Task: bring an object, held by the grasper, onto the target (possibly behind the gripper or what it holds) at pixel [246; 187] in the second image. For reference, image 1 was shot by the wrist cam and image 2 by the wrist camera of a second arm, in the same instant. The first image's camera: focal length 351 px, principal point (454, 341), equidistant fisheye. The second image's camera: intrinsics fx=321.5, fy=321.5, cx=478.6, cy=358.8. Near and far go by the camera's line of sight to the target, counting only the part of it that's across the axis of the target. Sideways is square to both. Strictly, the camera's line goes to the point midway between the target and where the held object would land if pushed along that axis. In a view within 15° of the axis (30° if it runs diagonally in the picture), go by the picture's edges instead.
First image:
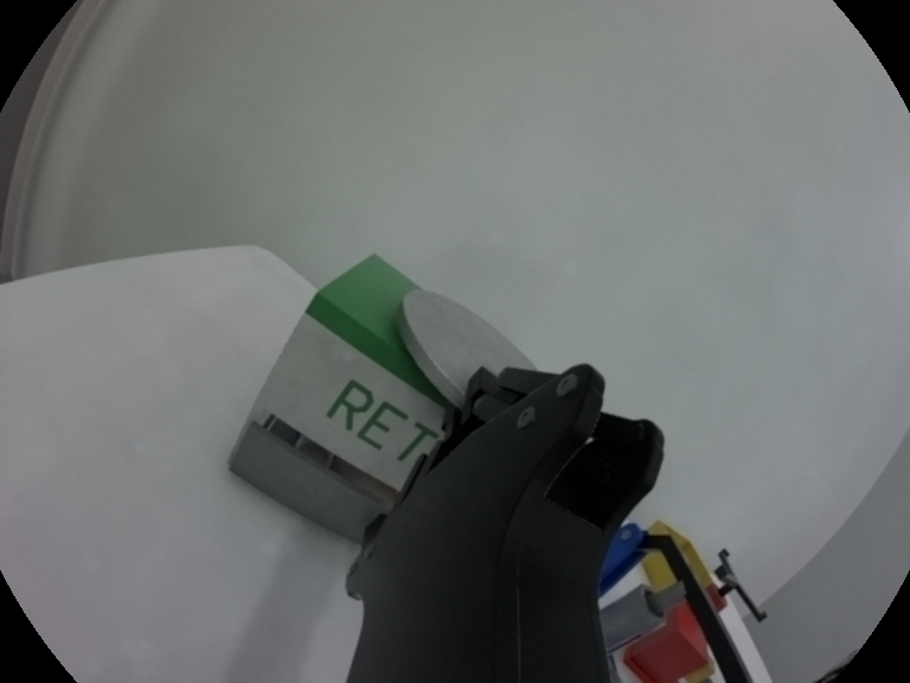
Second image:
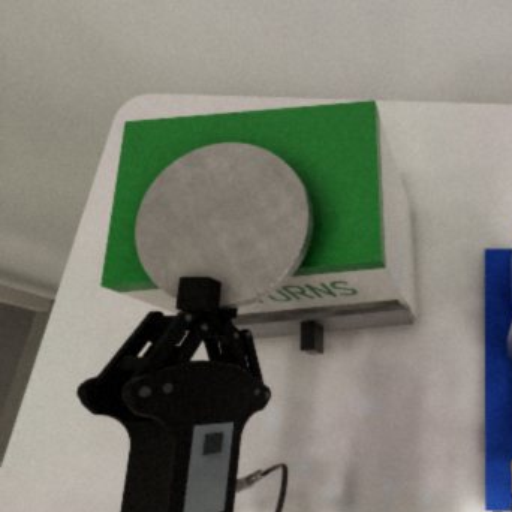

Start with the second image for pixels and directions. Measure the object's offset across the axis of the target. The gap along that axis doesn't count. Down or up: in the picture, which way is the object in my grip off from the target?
down

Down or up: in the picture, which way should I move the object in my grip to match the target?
up

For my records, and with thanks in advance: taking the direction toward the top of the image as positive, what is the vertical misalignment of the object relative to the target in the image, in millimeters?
-25.6 mm

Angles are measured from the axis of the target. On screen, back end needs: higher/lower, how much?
Higher, 4°
